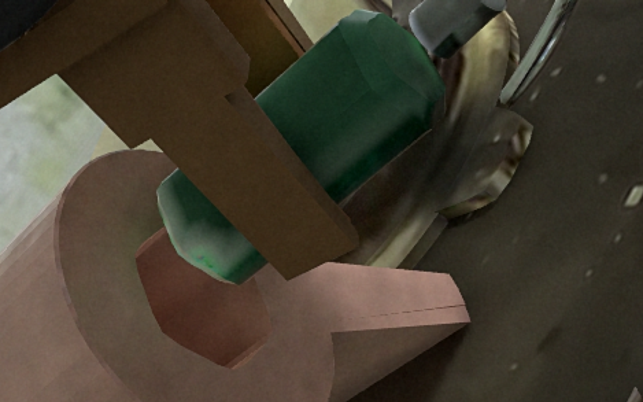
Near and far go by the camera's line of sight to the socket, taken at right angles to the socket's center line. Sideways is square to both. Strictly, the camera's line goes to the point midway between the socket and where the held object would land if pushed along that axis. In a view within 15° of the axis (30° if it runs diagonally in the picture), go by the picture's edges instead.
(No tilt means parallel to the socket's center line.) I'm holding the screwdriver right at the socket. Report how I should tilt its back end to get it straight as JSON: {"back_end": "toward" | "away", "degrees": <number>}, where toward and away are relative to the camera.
{"back_end": "toward", "degrees": 5.1}

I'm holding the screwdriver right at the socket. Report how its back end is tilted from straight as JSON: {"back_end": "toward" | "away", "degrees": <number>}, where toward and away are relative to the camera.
{"back_end": "away", "degrees": 5.1}

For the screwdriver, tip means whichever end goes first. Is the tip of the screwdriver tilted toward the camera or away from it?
toward

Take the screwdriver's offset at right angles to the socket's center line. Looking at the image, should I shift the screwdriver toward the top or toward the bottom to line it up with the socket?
Shift it toward the bottom of the image.

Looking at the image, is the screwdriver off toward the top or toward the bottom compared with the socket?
It's off toward the top of the image.
